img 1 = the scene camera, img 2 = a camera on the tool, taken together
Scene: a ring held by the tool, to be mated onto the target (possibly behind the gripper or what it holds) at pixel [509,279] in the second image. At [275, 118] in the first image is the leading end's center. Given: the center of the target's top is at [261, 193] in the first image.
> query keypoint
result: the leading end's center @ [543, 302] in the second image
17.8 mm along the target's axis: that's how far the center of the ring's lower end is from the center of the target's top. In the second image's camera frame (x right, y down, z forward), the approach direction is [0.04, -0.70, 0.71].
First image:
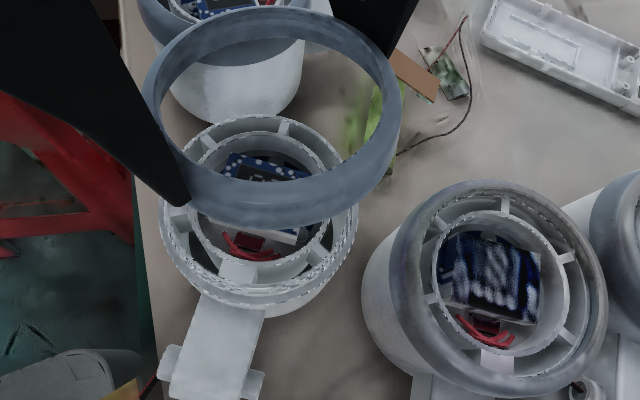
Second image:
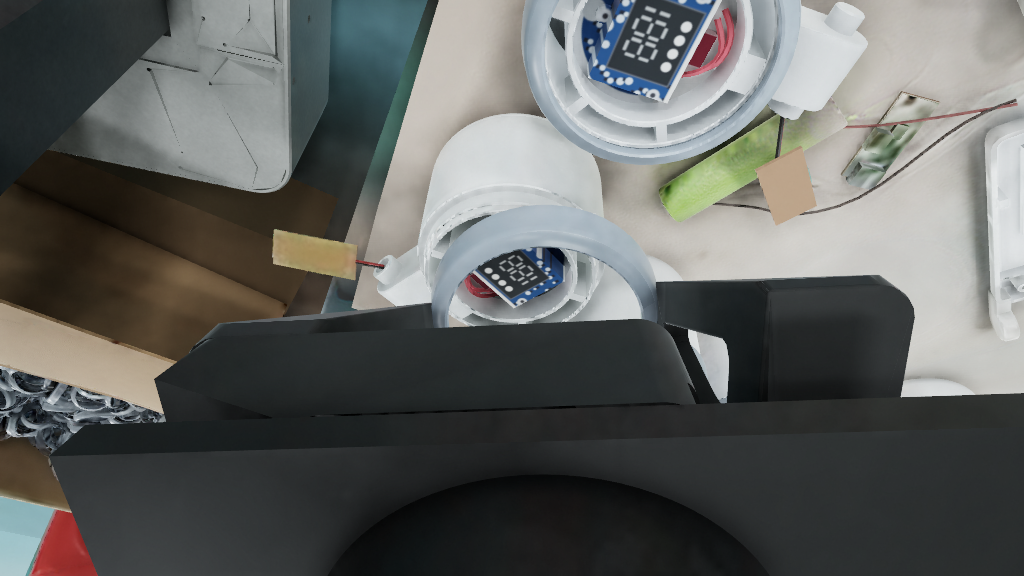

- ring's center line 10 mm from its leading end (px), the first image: [273, 88]
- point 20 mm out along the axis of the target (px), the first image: [260, 161]
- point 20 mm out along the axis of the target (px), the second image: [506, 329]
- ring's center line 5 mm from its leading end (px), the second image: [543, 314]
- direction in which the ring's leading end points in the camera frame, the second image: [0.04, -0.59, 0.81]
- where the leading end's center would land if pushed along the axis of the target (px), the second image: [544, 258]
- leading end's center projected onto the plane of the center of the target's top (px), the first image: [273, 152]
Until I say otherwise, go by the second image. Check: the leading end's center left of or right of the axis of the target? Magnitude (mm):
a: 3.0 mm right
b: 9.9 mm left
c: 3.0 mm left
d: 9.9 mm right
d
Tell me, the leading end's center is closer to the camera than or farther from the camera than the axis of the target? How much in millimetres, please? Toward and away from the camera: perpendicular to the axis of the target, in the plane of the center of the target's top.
closer, 8.9 mm
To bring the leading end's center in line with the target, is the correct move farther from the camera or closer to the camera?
farther
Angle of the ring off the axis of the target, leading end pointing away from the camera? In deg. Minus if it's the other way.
+8.5
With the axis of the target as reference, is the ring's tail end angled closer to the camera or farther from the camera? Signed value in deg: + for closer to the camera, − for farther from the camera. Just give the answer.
+8.5
